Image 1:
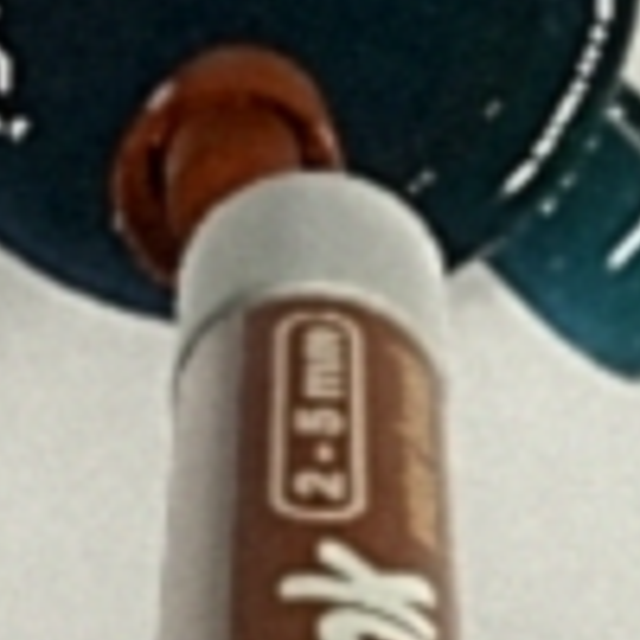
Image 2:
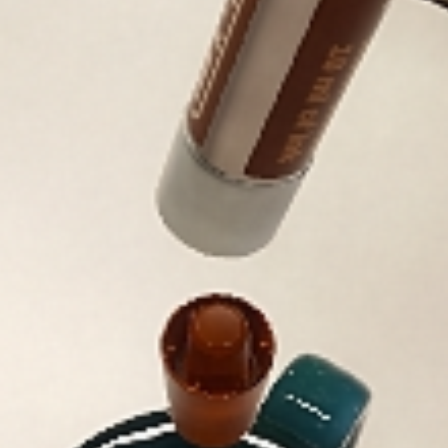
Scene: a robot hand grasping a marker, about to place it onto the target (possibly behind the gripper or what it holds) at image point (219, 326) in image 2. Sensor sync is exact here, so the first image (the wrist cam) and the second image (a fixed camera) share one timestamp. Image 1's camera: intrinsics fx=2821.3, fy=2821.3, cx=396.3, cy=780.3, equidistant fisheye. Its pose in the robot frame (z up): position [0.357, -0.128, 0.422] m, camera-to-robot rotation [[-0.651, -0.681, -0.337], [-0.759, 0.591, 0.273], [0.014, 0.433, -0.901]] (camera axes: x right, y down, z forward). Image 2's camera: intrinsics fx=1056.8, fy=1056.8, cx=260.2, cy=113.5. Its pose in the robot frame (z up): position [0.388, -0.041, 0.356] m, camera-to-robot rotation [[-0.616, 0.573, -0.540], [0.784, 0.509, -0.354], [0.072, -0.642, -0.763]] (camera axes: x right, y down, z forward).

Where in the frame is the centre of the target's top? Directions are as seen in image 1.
[226, 209]
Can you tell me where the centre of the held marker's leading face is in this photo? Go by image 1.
[311, 287]
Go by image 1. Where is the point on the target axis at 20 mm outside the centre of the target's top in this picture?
[213, 279]
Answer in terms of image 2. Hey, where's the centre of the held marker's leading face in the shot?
[218, 205]
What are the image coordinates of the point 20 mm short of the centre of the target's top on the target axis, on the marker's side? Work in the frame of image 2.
[225, 254]
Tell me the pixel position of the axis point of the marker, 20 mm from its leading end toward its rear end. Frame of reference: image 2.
[259, 111]
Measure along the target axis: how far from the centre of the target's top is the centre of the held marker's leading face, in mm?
22.0 mm
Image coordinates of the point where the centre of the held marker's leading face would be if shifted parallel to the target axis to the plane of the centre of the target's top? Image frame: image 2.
[212, 287]
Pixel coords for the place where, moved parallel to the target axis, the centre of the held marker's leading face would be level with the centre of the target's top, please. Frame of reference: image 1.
[316, 209]
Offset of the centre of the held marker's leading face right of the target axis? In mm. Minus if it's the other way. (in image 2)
-1.6
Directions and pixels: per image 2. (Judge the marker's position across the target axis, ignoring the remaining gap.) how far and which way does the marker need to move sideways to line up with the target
1.6 mm right
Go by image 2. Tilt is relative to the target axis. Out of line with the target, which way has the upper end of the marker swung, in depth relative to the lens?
Away from the lens
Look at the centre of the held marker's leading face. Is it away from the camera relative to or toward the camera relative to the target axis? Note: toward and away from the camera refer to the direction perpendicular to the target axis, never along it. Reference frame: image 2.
Away
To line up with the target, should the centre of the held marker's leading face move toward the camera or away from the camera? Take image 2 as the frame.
Toward
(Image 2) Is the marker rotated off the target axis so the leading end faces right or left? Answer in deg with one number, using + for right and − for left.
-12
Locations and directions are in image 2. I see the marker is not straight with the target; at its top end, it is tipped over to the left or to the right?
It is tipped to the right.
